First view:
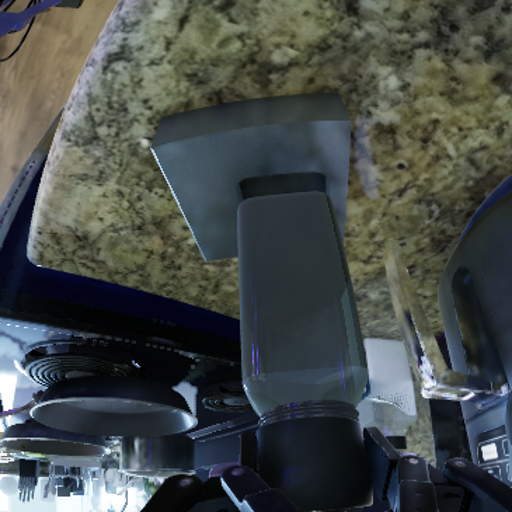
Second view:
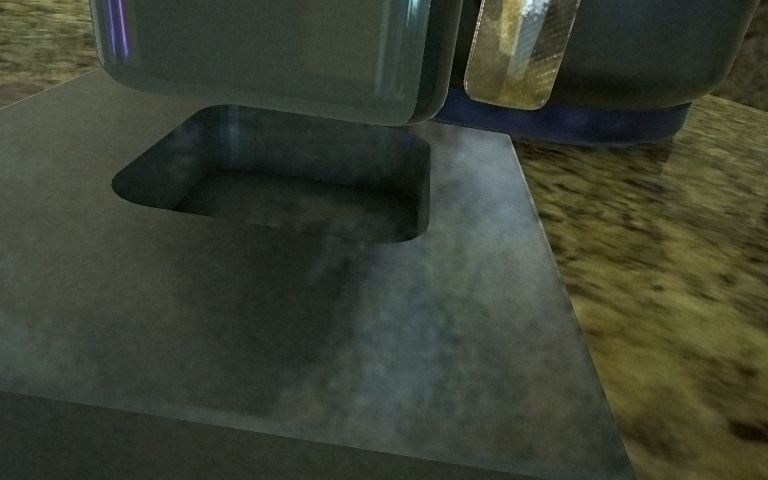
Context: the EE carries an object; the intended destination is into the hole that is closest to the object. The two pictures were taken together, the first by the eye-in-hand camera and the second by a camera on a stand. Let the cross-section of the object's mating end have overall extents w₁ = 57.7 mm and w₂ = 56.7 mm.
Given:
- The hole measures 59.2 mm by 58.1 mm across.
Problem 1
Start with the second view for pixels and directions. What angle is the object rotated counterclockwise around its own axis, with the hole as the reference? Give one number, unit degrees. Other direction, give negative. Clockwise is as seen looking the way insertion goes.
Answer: -1
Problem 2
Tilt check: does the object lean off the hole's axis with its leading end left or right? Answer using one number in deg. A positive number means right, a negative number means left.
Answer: 1
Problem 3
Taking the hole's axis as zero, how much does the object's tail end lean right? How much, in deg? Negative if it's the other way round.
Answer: -1
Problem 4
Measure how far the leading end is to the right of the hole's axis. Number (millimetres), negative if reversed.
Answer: 0
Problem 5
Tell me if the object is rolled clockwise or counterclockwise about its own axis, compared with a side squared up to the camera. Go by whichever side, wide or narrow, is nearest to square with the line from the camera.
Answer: clockwise
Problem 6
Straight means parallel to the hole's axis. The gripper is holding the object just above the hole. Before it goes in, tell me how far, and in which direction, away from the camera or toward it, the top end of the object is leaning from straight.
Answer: 2 degrees, away from the camera
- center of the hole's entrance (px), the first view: (285, 206)
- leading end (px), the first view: (287, 223)
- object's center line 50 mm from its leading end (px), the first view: (295, 282)
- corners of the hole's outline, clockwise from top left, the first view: (232, 179), (330, 170), (329, 231), (248, 237)
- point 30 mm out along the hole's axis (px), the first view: (288, 237)
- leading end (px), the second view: (302, 80)
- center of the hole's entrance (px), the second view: (297, 158)
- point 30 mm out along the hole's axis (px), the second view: (306, 9)
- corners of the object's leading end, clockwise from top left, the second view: (91, 92), (219, 41), (437, 71), (433, 141)
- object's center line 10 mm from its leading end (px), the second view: (304, 26)
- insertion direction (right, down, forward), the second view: [-0.14, 0.85, 0.51]
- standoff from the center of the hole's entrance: 17 mm
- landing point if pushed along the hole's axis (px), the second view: (297, 158)
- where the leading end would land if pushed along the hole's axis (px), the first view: (285, 206)
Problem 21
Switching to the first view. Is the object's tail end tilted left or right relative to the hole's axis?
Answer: right
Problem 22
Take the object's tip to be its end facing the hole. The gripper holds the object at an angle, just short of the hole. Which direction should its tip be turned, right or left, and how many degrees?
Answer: Right, 2 degrees
